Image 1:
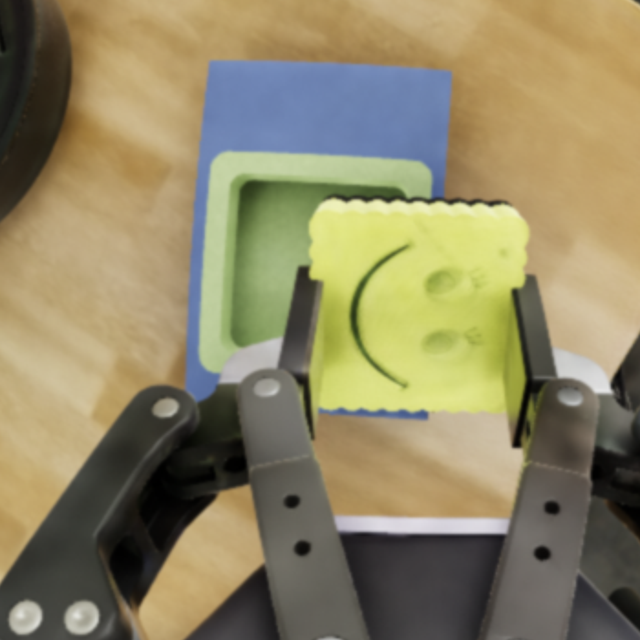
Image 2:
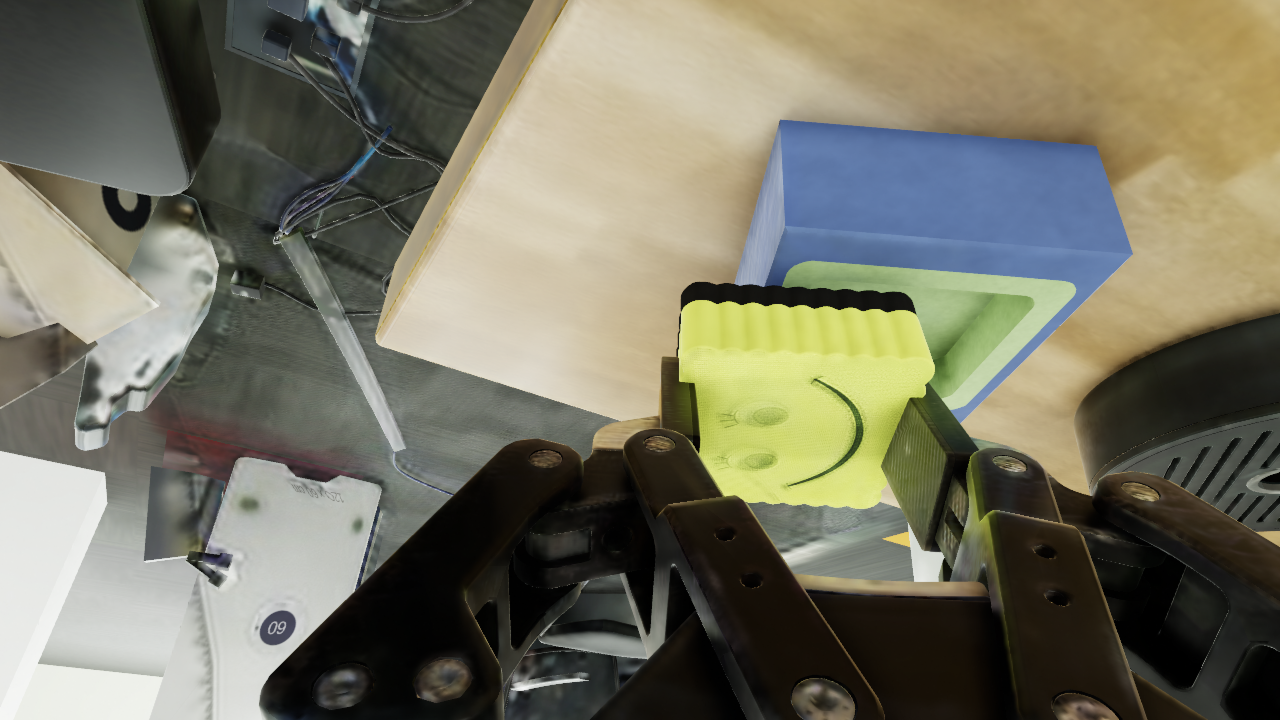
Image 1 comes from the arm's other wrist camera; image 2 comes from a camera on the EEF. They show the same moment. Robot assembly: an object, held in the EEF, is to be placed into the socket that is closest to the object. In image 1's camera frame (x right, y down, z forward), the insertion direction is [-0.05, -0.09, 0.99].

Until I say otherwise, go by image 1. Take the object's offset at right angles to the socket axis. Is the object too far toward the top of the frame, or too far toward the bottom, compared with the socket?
Too far toward the bottom

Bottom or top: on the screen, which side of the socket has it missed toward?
bottom

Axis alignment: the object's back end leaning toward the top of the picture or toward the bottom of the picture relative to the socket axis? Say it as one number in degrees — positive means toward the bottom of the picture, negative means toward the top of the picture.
17

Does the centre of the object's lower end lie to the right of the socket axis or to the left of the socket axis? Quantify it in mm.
29 mm right

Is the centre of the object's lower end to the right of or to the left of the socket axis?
Right

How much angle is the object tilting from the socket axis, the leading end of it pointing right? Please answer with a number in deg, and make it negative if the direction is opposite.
1

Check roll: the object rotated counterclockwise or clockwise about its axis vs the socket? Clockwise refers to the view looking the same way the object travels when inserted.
Counterclockwise

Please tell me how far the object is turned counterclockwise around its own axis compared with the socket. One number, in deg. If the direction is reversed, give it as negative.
2
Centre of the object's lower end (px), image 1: (414, 290)
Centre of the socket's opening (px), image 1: (312, 266)
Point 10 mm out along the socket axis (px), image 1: (308, 266)
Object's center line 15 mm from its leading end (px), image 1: (415, 309)
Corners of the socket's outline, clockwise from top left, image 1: (230, 173), (409, 182), (397, 363), (219, 351)
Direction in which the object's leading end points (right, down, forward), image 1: [-0.03, -0.37, 0.93]
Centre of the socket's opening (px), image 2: (888, 346)
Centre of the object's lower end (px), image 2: (780, 368)
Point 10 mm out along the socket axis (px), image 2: (893, 381)
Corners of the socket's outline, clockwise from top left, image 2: (813, 278), (1042, 296), (947, 400), (767, 386)
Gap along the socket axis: 12 mm
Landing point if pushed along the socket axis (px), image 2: (779, 327)
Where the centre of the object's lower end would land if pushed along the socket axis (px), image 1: (413, 289)

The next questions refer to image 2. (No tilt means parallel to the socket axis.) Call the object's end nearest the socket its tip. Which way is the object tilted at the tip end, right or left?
Left

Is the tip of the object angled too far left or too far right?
Too far left
